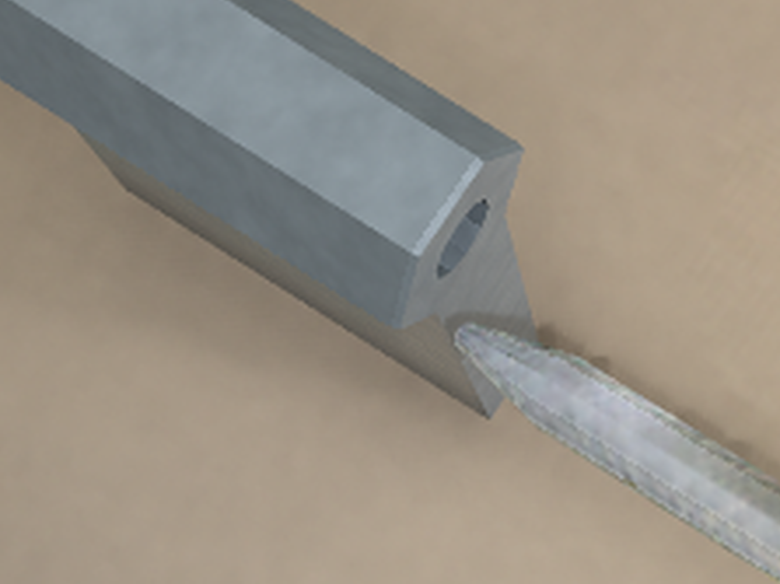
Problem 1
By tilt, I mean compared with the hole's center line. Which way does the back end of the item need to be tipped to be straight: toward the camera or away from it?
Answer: The back end needs to be tipped away from the camera.
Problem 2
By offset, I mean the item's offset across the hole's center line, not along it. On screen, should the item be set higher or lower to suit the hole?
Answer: higher
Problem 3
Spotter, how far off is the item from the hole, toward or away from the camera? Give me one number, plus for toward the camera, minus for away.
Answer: -2 mm
